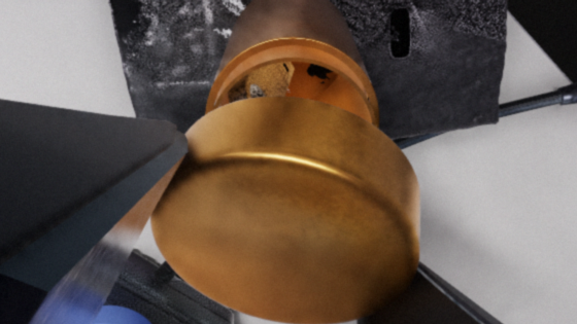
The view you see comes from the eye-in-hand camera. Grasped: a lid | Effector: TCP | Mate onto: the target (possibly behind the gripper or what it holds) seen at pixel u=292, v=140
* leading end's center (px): (294, 195)
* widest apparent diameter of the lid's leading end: 250 px
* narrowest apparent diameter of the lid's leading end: 170 px
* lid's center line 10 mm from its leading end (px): (280, 254)
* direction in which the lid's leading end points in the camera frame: [0.16, -0.71, 0.69]
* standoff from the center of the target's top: 26.6 mm
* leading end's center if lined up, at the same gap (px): (294, 219)
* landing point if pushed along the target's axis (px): (293, 120)

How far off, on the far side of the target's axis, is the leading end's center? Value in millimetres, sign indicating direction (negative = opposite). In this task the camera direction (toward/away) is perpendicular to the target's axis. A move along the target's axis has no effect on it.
-3.8

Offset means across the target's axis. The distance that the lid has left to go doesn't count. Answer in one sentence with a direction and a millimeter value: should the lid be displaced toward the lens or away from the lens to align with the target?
It should be displaced 3.8 mm away from the lens.

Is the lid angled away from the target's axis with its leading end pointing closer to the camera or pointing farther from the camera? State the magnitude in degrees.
closer, 17 degrees

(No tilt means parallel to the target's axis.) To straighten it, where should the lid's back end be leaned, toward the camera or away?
It should be leaned toward the camera.

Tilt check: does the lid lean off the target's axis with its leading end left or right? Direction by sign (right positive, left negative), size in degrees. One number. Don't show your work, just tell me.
+10
